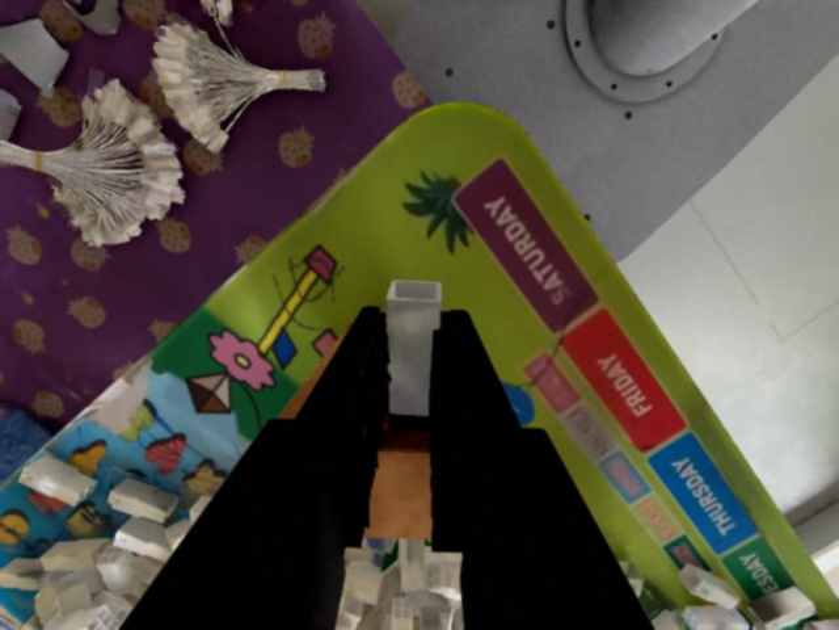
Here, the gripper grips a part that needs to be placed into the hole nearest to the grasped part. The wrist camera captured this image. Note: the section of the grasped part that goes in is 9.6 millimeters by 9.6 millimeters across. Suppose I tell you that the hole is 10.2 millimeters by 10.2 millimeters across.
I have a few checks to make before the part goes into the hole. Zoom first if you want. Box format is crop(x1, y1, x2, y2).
crop(270, 250, 510, 490)
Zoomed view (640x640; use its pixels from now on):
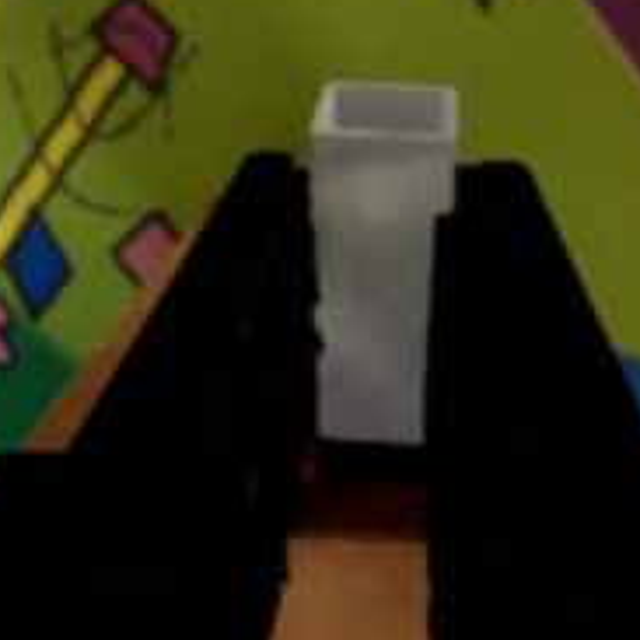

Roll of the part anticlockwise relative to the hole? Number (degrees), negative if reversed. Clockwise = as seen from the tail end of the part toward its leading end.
-3

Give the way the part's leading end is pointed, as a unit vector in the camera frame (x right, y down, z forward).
[-0.04, 0.90, 0.44]

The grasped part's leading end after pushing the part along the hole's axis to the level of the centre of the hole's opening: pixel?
(375, 436)

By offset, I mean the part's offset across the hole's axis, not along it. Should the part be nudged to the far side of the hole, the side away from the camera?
No

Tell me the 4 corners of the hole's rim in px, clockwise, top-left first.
(312, 413), (430, 419), (437, 487), (301, 481)

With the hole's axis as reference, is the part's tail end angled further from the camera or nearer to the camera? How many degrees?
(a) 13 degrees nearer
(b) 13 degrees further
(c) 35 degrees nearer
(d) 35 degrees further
a

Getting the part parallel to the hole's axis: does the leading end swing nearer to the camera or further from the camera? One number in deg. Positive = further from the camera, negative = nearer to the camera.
-13

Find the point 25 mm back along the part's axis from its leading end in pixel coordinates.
(387, 122)

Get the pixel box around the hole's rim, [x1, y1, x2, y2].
[301, 413, 437, 487]

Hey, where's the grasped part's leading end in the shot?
(377, 402)

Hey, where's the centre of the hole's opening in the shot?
(370, 447)

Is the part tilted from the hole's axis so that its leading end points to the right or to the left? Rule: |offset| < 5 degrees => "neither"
neither

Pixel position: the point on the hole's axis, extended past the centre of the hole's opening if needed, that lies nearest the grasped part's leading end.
(372, 414)
